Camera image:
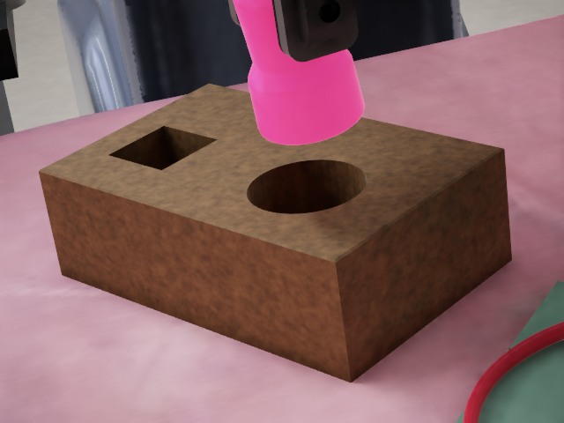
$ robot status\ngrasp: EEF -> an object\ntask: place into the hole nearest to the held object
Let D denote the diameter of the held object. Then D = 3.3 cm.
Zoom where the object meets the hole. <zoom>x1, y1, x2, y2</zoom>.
<zoom>140, 70, 490, 420</zoom>
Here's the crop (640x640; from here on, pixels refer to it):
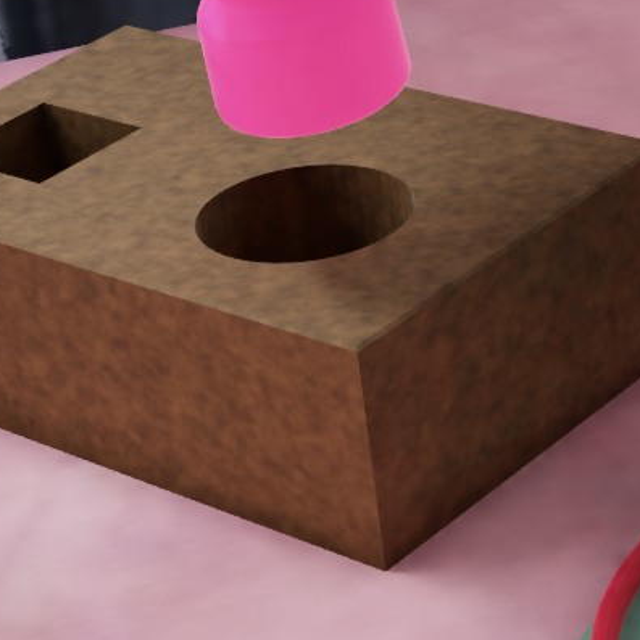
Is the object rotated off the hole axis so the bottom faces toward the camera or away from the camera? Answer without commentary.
Away
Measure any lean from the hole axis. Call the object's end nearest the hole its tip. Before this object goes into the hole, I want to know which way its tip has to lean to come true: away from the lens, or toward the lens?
Toward the lens
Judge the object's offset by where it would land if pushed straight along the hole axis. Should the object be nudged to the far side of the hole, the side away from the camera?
Yes
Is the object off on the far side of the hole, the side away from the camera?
No
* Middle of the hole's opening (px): [304, 212]
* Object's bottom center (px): [315, 95]
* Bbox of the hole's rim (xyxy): [194, 164, 414, 263]
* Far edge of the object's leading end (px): [309, 56]
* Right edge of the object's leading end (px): [411, 73]
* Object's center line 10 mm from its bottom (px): [302, 41]
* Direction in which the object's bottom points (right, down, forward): [0.22, 0.86, 0.47]
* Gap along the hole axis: 28.1 mm
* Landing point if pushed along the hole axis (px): [335, 245]
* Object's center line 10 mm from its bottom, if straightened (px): [308, 39]
